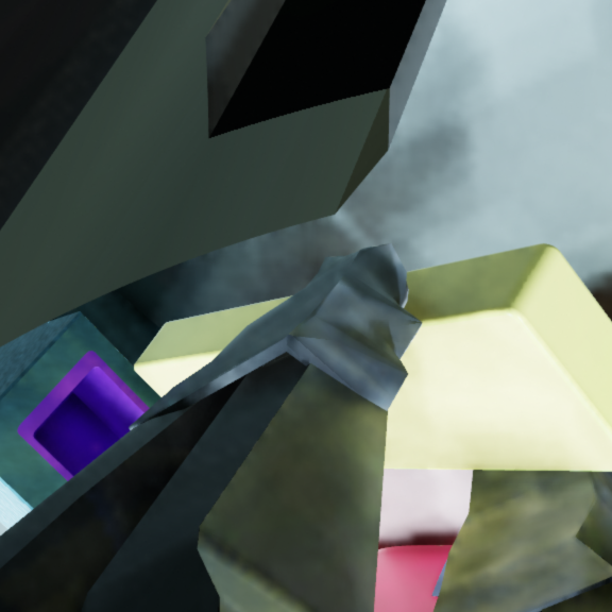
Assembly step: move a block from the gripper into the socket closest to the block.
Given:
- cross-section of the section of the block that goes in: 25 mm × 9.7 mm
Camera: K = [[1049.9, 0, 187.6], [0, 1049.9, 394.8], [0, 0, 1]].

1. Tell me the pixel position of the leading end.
[197, 396]
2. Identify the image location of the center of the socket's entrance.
[131, 465]
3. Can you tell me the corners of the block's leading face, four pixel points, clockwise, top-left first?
[162, 321], [261, 422], [231, 468], [128, 366]
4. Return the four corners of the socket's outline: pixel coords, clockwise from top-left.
[96, 364], [223, 493], [165, 565], [31, 435]
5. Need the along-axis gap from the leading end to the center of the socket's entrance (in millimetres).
2.5 mm
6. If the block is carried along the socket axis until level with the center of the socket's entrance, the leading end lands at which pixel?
[191, 396]
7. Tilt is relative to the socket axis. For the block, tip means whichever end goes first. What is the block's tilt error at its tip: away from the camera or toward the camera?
The tip is off by 8.3° toward the camera.
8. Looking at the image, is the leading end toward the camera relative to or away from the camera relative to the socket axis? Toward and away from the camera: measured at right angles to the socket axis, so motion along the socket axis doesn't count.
away
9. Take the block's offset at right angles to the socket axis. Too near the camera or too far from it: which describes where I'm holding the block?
Too far from it.
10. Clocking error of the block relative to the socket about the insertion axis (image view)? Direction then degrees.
CCW 3.3 deg
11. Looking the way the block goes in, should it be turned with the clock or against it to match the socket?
With it
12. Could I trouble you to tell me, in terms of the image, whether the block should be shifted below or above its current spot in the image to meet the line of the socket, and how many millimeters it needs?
Below, 11.2 mm
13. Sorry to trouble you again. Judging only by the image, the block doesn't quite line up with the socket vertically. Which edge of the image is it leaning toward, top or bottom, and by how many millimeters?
Top, 11.2 mm
